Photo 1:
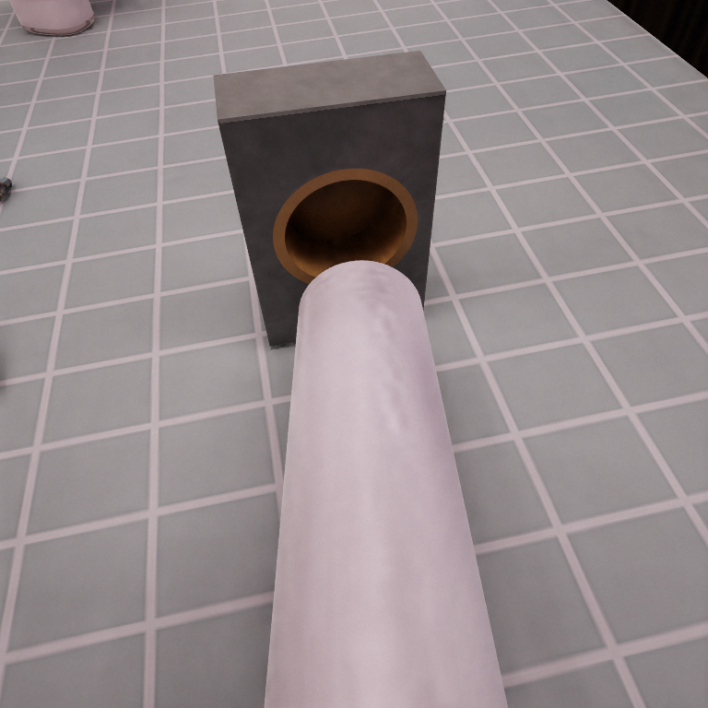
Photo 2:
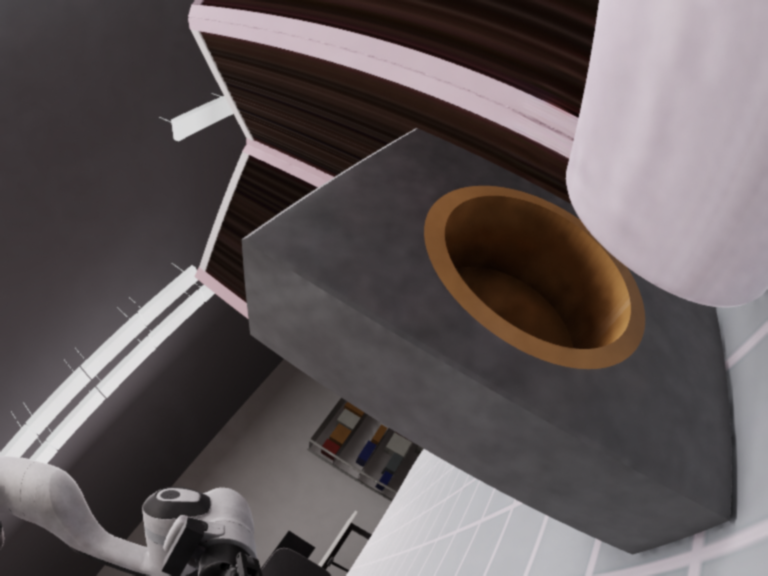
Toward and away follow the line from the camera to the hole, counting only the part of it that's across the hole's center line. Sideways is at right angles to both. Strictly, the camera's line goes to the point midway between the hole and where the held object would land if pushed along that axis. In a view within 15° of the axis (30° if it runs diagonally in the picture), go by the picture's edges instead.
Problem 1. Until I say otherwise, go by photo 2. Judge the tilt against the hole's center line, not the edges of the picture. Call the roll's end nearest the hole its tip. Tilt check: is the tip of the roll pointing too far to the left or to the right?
right
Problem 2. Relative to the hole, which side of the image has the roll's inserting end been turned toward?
Right
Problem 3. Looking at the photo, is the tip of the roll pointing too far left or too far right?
It's pointing too far right.
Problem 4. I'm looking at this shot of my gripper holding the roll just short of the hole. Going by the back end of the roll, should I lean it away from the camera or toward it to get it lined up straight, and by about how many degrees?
Away from the camera, 12°
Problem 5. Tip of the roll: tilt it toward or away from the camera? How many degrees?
Toward, 12°
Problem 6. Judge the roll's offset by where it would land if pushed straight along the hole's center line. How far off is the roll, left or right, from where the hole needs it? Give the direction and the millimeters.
17.0 mm right
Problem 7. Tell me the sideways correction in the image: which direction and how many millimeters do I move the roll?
Left, 17.0 mm
